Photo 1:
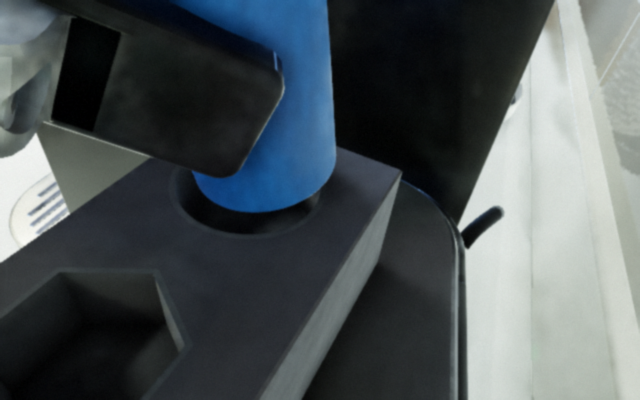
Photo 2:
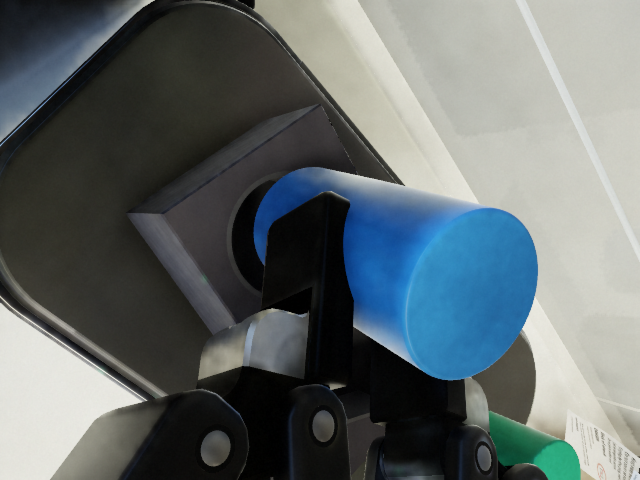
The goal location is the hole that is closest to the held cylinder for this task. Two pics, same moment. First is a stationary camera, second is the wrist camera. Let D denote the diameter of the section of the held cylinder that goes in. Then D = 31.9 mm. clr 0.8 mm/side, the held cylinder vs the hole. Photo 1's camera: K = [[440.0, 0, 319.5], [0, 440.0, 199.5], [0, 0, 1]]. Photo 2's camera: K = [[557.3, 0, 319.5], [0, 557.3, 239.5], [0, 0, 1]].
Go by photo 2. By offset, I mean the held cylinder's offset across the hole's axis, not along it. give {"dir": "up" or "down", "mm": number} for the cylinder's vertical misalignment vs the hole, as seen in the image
{"dir": "up", "mm": 3.4}
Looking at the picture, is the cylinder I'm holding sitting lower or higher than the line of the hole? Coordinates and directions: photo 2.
higher
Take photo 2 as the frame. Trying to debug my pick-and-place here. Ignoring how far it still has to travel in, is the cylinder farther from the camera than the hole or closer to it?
Farther
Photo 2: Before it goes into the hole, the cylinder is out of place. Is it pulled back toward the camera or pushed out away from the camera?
Pushed out
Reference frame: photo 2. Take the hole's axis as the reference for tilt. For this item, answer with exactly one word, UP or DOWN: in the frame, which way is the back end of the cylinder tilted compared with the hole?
DOWN
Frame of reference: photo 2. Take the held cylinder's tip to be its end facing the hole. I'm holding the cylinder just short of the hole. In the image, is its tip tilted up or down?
Up
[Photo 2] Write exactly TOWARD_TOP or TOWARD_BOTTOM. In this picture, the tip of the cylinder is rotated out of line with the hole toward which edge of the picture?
TOWARD_TOP
